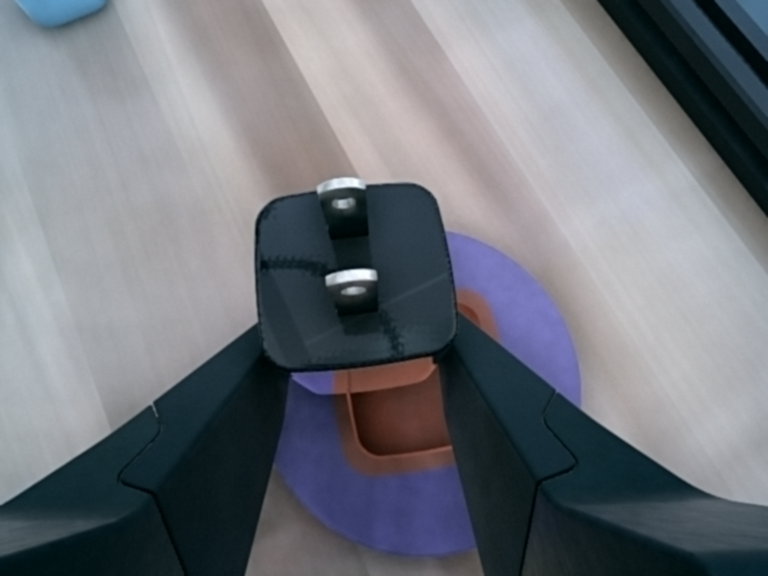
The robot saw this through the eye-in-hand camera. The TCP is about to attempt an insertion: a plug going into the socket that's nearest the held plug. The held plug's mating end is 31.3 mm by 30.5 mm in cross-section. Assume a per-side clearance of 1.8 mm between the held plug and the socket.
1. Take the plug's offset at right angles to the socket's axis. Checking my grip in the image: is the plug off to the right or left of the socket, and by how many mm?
Left, 13.1 mm
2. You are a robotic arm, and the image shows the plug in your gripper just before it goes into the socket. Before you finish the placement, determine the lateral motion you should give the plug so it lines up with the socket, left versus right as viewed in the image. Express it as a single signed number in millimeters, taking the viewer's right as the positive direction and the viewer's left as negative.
+13.1 mm
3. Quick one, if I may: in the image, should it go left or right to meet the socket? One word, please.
right
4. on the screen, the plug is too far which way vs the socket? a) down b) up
b
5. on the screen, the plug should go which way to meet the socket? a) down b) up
a
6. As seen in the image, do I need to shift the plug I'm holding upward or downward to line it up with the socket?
downward
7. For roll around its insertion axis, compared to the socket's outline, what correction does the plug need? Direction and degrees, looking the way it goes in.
Counterclockwise 2°
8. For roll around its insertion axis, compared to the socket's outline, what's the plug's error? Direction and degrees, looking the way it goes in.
Clockwise 2°
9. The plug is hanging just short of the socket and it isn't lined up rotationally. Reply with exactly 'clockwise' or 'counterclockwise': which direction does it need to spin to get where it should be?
counterclockwise
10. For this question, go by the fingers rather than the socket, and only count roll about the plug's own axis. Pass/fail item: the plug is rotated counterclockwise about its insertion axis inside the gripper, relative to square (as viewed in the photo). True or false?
True
